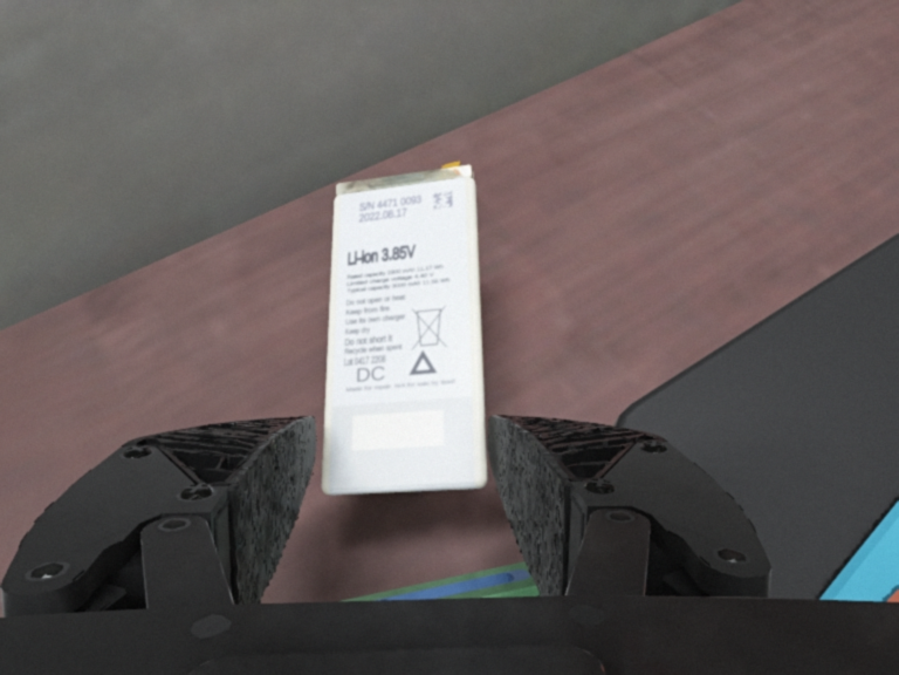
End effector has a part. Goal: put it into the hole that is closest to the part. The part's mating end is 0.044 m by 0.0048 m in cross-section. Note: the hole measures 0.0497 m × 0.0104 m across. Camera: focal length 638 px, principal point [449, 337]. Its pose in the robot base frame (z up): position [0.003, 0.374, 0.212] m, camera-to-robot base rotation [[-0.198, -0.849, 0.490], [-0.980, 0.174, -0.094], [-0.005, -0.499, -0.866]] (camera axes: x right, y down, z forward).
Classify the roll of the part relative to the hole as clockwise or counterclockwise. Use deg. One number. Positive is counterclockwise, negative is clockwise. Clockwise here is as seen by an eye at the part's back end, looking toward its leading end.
-15
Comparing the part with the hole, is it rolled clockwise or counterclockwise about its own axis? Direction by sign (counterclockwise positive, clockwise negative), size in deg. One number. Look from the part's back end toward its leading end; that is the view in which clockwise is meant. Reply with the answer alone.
-15
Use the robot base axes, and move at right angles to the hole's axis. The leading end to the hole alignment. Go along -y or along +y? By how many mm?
+y, 0.4 mm
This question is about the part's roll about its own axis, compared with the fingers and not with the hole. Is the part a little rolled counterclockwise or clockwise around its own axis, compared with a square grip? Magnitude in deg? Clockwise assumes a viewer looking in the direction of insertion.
Clockwise, 16°
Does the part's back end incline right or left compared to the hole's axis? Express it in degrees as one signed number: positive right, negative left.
10
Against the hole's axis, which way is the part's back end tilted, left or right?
Right
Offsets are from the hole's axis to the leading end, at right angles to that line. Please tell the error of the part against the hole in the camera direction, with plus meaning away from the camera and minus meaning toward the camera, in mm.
-5.2 mm
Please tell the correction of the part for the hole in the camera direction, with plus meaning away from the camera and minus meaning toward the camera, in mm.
+5.2 mm
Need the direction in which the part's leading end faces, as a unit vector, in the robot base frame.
[-0.97, 0.18, -0.18]
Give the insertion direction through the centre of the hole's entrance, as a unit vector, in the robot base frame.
[-0.93, 0.00, -0.37]
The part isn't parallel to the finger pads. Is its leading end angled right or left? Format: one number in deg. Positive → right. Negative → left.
0
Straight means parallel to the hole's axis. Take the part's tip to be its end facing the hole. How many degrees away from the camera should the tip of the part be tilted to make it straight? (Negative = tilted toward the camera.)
10°
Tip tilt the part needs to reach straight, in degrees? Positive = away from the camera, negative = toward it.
+10°
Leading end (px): [402, 491]
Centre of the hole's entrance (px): [419, 596]
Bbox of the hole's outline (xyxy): [321, 571, 516, 622]
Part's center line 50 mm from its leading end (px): [403, 310]
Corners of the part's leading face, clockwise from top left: [319, 494], [485, 487], [488, 489], [326, 496]
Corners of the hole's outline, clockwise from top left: [326, 611], [509, 571], [516, 580], [321, 622]
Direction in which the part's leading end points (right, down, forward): [0.02, 0.94, -0.33]
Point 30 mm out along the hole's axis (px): [399, 479]
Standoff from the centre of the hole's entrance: 27.1 mm
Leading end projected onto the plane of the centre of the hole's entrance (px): [421, 600]
